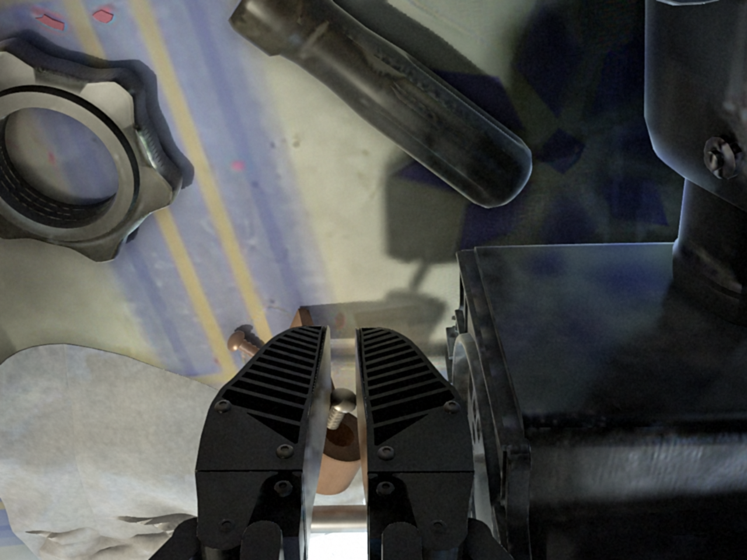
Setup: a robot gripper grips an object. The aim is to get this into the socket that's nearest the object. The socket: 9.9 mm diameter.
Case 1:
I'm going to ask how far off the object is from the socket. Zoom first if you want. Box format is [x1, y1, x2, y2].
[280, 370, 380, 470]
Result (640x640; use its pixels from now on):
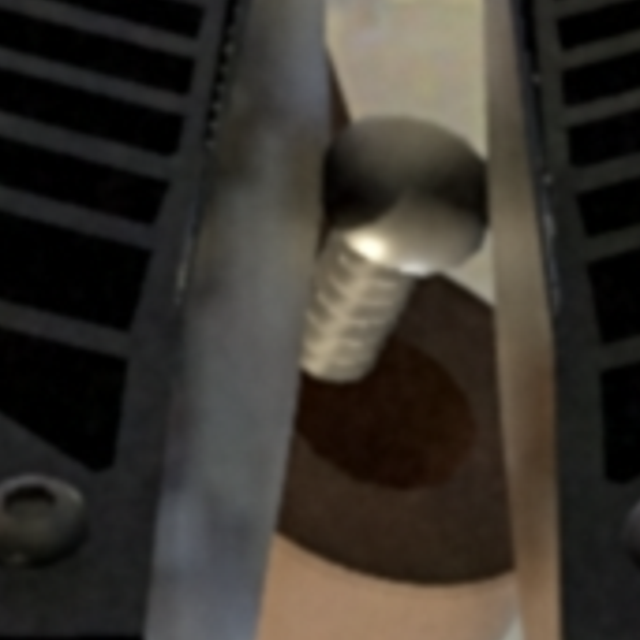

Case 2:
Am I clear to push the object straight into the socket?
Not yet. Swing the object's tail end 4.6° to the far side, pivoting on its leading end. Move the object 3 mm right. Then push it straight in.
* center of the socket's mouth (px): (378, 407)
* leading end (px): (317, 366)
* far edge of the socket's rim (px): (413, 343)
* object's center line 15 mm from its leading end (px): (421, 164)
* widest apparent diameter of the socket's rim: 207 px
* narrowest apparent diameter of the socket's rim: 145 px
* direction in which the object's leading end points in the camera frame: [-0.35, 0.72, 0.60]
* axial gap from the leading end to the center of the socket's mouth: 2 mm
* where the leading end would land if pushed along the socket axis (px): (301, 395)
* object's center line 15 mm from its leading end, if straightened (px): (433, 149)
